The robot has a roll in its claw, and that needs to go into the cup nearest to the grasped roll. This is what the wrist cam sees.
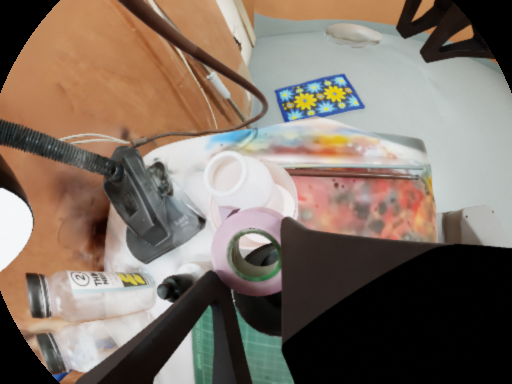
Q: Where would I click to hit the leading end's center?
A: x=260, y=246

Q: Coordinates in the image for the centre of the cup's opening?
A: x=281, y=292

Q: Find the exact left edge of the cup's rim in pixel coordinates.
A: x=233, y=289

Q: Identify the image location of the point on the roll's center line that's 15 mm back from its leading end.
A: x=253, y=254

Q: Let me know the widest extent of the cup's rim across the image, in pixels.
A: 99 px

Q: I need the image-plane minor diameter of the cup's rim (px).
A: 93 px

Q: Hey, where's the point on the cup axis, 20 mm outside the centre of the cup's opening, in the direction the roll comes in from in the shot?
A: x=274, y=301

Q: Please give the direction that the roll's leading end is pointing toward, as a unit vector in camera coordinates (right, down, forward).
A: [0.22, 0.03, 0.98]

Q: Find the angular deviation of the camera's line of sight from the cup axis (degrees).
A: 17 deg

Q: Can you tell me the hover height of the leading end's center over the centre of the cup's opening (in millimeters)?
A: 17.8 mm

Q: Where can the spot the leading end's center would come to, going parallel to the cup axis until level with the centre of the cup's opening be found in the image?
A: x=267, y=246

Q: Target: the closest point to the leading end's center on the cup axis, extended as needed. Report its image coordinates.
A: x=275, y=300

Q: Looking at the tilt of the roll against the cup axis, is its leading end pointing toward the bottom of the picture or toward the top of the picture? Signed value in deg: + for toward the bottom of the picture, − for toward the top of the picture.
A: -14

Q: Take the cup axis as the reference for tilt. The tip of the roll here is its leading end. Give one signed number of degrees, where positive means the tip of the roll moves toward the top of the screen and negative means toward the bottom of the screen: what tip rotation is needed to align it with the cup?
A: -14

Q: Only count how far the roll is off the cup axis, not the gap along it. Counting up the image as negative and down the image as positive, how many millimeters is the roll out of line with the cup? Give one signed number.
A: -29.8 mm

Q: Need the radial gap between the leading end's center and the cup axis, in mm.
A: 30.9 mm
